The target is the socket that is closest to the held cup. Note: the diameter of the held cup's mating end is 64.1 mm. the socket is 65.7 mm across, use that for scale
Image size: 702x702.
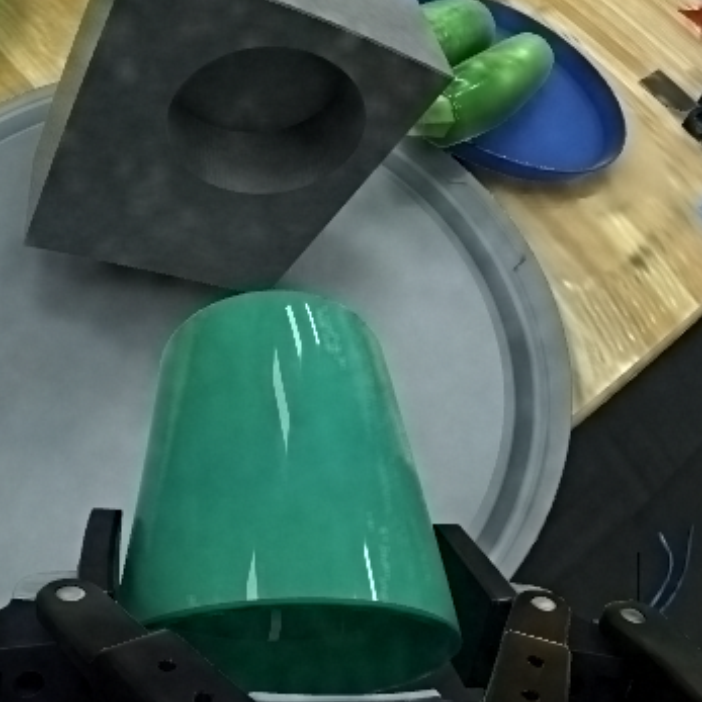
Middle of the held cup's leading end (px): [273, 358]
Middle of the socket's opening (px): [267, 126]
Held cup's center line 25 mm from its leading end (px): [277, 438]
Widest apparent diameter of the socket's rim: 200 px
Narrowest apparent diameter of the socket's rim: 146 px
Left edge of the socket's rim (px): [168, 140]
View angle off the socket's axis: 42°
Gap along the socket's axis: 86.8 mm
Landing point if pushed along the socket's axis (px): [246, 135]
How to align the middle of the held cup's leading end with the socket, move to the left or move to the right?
Right
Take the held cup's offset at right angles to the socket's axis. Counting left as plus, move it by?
-7.2 mm
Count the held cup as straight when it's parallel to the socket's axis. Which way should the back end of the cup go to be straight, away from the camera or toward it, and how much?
Away from the camera, 8 degrees.
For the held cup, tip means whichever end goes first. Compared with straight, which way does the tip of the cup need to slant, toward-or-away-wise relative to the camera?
Toward the camera
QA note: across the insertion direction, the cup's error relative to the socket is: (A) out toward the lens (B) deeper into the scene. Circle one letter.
B
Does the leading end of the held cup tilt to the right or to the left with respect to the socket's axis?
Right
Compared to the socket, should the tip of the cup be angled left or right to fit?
Left.
